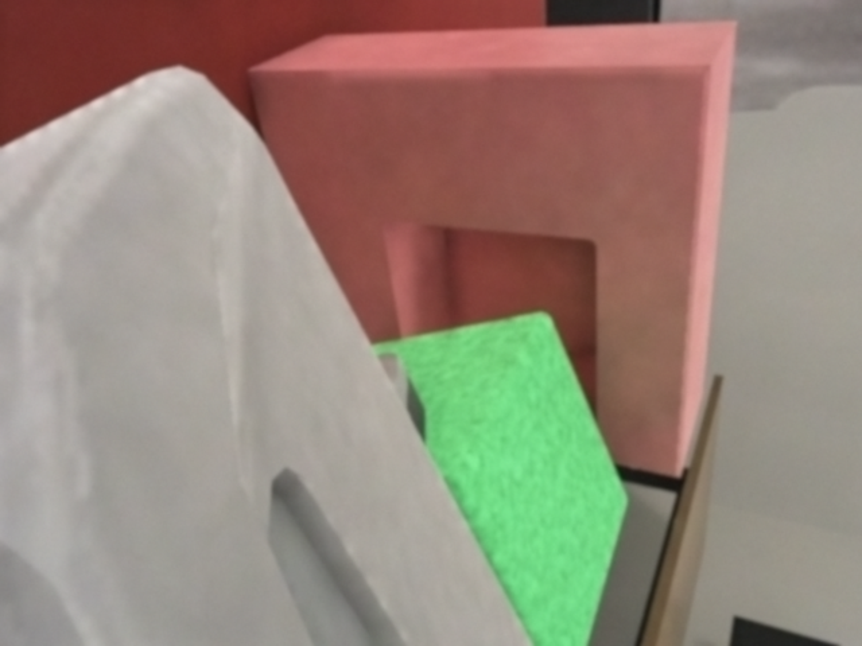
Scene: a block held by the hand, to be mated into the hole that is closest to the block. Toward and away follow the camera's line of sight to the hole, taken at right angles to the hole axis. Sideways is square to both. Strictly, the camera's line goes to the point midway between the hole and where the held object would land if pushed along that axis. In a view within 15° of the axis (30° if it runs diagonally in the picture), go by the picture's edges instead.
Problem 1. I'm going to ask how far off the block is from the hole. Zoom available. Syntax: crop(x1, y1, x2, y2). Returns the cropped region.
crop(290, 60, 820, 590)
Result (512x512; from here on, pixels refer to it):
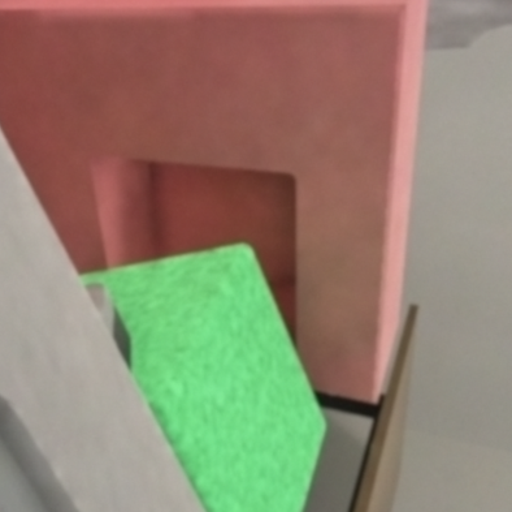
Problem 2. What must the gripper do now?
Turn the block 19.4 degrees clockwise, as seen from its rear end. Move the block 12.9 mm left and 9.8 mm closer to the camera. Then slide it straight in.
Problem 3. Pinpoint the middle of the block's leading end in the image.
[192, 348]
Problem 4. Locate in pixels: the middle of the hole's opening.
[194, 257]
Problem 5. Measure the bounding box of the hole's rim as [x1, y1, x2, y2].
[88, 154, 296, 357]
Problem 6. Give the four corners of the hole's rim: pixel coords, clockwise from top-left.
[88, 154], [296, 173], [296, 357], [117, 321]
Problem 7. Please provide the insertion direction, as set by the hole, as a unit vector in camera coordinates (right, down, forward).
[0.43, -0.52, 0.74]
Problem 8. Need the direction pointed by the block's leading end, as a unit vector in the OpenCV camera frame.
[0.40, -0.52, 0.75]
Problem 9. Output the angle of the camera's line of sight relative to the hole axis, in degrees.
40.0
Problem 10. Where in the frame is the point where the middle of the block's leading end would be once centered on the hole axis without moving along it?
[165, 299]
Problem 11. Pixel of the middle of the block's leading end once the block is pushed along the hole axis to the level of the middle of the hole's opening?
[218, 304]
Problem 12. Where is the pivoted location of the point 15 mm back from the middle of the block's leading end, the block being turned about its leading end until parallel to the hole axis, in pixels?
[169, 385]
